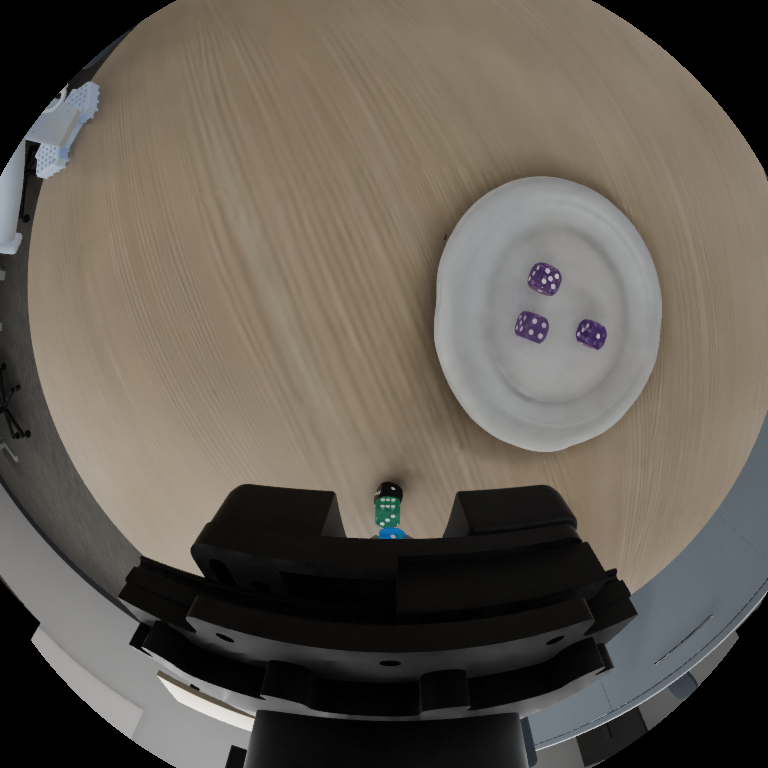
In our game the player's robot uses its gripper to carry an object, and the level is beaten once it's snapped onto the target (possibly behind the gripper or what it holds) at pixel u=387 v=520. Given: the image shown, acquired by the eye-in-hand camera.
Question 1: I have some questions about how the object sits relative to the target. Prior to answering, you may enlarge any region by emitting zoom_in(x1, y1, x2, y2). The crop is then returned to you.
zoom_in(350, 490, 450, 590)
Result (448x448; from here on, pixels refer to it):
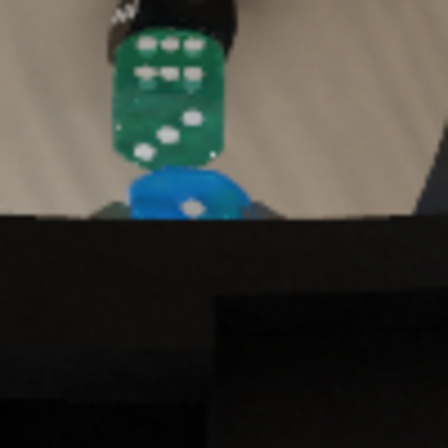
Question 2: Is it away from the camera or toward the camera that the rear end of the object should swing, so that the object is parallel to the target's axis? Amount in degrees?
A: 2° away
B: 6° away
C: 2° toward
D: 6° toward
D
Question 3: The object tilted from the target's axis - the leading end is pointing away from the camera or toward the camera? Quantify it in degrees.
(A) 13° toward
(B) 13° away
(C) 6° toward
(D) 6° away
C
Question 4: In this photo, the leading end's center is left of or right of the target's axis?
Right
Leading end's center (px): (183, 200)
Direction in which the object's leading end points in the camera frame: [0.02, -0.37, 0.93]
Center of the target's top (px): (168, 135)
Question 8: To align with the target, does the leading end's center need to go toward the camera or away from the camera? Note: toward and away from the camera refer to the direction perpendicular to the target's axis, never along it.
Toward
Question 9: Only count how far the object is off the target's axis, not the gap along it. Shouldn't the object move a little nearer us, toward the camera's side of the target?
Yes
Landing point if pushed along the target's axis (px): (183, 150)
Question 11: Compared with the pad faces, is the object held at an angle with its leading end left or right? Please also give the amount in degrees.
Hard to tell from this view: probably between 6° left and 37° right. A closer look or another angle would help.
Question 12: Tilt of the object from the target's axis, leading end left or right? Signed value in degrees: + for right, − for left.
0
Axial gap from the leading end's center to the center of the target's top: 9.1 mm
